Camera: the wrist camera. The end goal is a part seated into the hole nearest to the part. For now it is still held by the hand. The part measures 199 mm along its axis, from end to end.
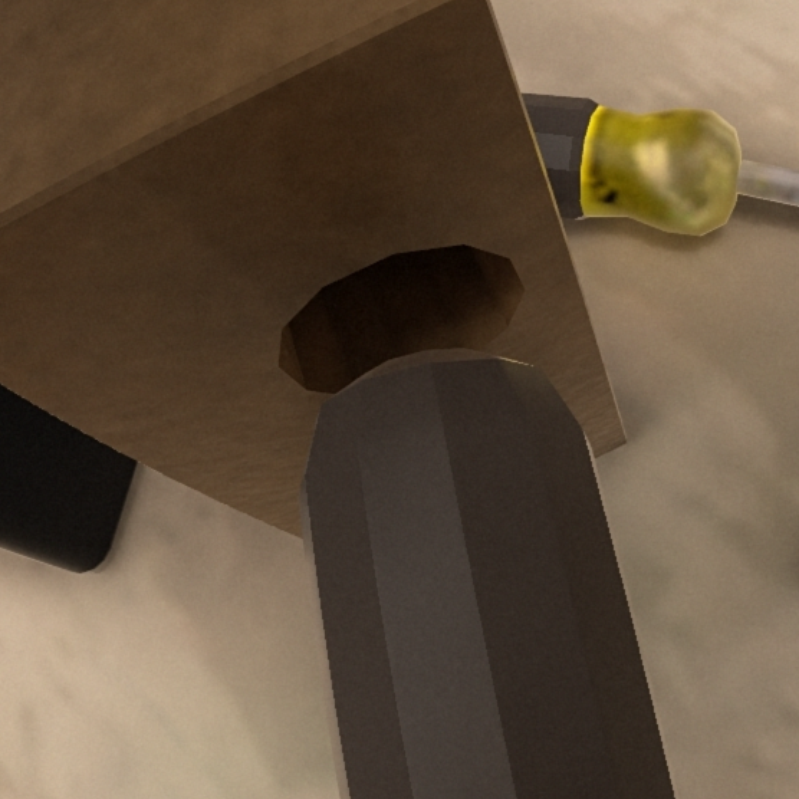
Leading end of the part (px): (425, 376)
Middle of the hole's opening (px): (403, 329)
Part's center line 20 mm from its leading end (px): (473, 607)
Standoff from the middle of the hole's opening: 0.90 cm
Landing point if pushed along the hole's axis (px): (393, 293)
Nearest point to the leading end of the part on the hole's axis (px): (433, 407)
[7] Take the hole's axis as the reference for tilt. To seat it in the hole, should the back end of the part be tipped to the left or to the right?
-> right
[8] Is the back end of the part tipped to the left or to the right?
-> left
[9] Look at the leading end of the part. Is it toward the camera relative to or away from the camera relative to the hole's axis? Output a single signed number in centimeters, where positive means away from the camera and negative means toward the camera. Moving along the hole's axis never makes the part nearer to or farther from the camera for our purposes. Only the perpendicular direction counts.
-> -0.67
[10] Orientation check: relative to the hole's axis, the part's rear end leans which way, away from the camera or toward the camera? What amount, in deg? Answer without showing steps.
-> 4° away
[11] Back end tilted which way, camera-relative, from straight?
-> Away from the camera.
